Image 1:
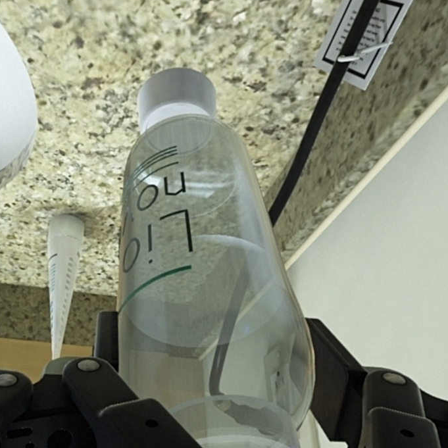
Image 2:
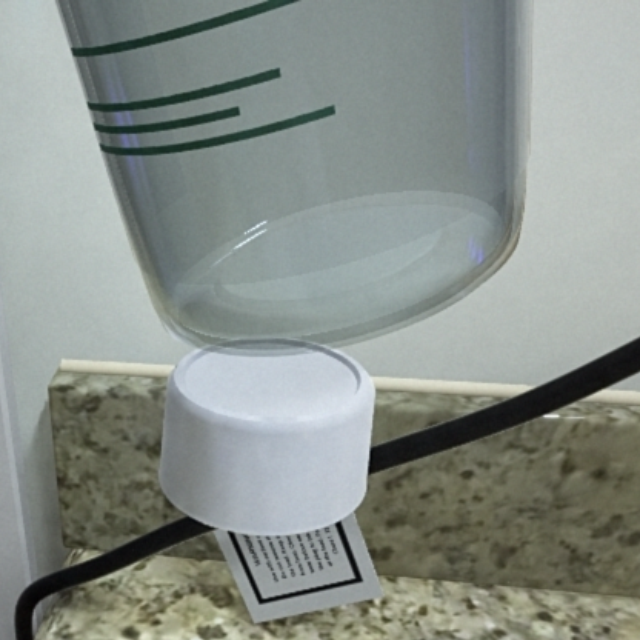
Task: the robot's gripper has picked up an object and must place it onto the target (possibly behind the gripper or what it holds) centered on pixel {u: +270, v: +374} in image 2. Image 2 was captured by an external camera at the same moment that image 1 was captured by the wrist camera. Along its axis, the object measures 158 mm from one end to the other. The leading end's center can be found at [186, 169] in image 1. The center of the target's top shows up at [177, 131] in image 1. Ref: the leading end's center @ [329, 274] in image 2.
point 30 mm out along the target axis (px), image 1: [179, 183]
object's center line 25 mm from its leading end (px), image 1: [190, 202]
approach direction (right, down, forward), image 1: [0.02, -0.88, 0.47]
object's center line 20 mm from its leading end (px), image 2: [308, 136]
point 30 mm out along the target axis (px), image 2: [289, 172]
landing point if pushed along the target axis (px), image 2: [317, 361]
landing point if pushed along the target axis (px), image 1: [185, 145]
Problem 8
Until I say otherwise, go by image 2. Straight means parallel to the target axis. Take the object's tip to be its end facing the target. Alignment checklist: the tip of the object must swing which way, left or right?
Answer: left
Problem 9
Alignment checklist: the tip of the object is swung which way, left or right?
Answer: right
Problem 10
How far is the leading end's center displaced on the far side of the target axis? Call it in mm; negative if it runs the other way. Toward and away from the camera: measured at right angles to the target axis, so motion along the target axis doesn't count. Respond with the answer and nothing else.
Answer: 6.0
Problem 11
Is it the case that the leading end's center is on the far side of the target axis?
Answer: yes
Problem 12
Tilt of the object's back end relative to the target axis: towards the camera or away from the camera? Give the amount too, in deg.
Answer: 3° towards
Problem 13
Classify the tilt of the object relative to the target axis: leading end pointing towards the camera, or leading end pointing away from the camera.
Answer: away
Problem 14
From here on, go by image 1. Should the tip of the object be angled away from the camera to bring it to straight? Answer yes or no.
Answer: no
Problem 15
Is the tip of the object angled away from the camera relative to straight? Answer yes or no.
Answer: yes
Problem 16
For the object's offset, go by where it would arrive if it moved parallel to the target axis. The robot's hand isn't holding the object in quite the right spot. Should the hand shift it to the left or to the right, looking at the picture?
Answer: It should shift it to the left.
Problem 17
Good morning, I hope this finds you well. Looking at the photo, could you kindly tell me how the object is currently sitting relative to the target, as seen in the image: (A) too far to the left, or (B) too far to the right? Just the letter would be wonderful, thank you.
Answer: B
